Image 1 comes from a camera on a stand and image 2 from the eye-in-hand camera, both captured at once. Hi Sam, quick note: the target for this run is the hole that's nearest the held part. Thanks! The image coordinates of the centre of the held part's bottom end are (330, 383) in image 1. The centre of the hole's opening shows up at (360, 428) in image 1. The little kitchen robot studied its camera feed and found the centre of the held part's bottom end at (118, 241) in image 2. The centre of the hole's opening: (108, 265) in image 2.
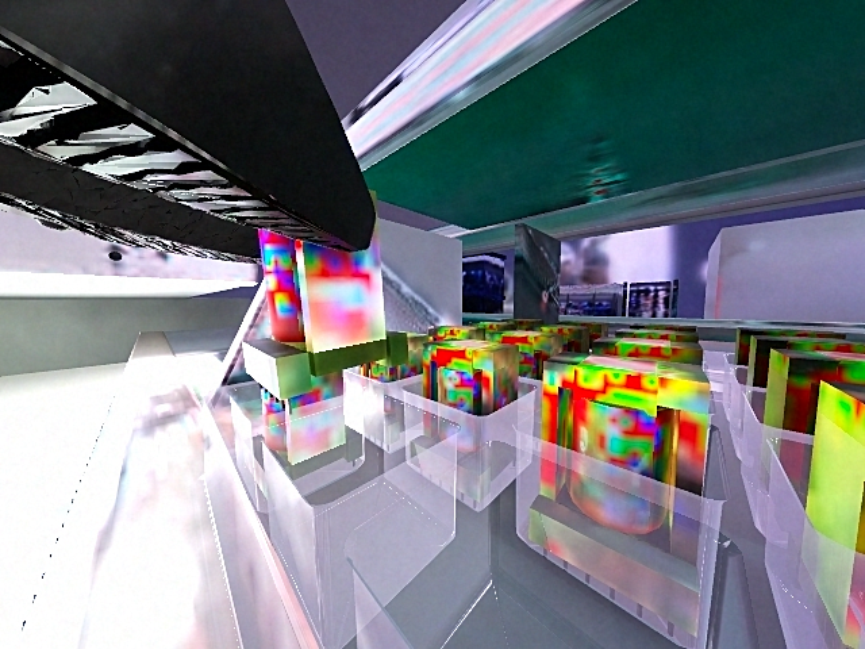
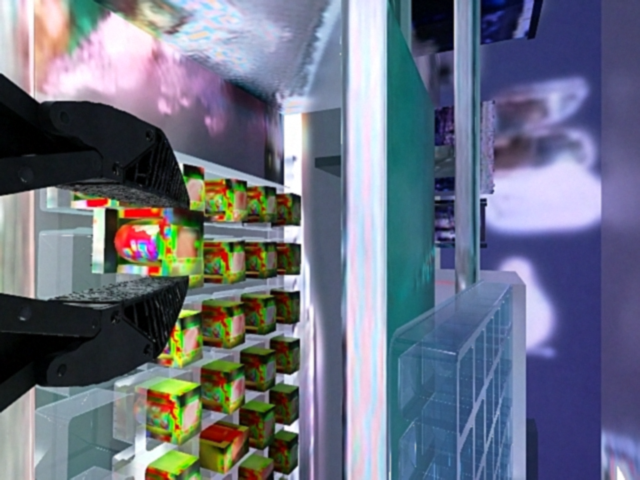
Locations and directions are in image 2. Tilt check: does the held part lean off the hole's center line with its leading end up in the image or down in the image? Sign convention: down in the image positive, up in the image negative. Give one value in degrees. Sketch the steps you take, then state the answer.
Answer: Leading end at (118, 241)
50 mm back along its center line: (185, 242)
If it were straight, that would be at (190, 241)
The difference has a component of 1.3 px down in the image
At about 2.04 px/mm, that's 1.3 / 2.04 = 0.6 mm
Its back end leans asin(0.6 / 50) = 1° that way, so its leading end points up in the image
So: -1

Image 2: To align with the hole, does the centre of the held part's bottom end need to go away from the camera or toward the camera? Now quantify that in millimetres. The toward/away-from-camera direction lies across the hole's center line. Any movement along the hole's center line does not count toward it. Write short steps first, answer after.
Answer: Image 2: leading end at (118, 241), hole at (108, 265)
Image 1: leading end at (330, 383), hole at (360, 428)
Let g be the gap along the axis, d the offset away from image 2's camera, and s the offset downward in image 2
s ≈ -13.4 mm
In image 2 it looks 3.9 mm out along the axis: 0.61 g + 0.79 d + 0.04 s = 3.9
In image 1 it looks 13.8 mm out along the axis: 0.9 g + 0.2 d - 0.38 s = 13.8
Solving: g = 10.2 mm, d = -2.2 mm
So: Away, 2.2 mm

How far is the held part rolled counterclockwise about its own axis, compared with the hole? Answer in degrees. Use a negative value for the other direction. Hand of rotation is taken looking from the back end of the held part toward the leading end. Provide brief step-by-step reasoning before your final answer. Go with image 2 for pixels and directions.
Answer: Across its leading end, its midline runs from (118, 264) to (119, 217)
Matched to the hole, that would run from (118, 264) to (119, 217)
So it's rolled about 0°
So: 0

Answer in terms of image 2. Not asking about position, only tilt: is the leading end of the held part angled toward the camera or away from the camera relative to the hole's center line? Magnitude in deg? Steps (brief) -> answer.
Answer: Leading end at (118, 241)
50 mm back along its center line: (185, 242)
If it were straight, that would be at (190, 241)
The difference has a component of 4.4 px toward the camera
At about 1.47 px/mm, that's 4.4 / 1.47 = 3.0 mm
Its back end leans asin(3.0 / 50) = 3° that way, so its leading end points away from the camera
So: Away, 3 degrees

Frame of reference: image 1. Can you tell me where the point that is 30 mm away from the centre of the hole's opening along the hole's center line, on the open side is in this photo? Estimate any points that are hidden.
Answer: (356, 318)

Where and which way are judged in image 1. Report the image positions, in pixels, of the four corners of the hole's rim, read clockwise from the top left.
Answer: (255, 429), (380, 392), (465, 427), (313, 511)

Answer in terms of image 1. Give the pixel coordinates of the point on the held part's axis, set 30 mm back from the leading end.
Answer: (320, 281)

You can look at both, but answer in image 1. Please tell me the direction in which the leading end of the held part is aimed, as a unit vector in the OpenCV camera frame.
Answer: [0.04, 0.99, 0.13]

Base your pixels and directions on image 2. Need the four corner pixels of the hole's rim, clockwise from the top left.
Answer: (73, 227), (139, 230), (138, 297), (71, 306)

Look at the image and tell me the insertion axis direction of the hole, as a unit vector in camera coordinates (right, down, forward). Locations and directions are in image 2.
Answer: [-0.91, 0.00, 0.40]

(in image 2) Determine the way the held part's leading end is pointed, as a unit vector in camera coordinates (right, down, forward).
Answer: [-0.89, -0.01, 0.46]

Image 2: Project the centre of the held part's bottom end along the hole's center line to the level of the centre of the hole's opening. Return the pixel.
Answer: (105, 241)

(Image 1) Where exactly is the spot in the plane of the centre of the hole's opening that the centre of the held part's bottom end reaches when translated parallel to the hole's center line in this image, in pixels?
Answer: (331, 416)

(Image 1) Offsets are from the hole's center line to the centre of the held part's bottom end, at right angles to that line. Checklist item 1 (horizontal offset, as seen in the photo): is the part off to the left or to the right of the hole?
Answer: Left

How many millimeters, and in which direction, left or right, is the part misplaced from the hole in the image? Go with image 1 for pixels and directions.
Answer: 7.6 mm, left
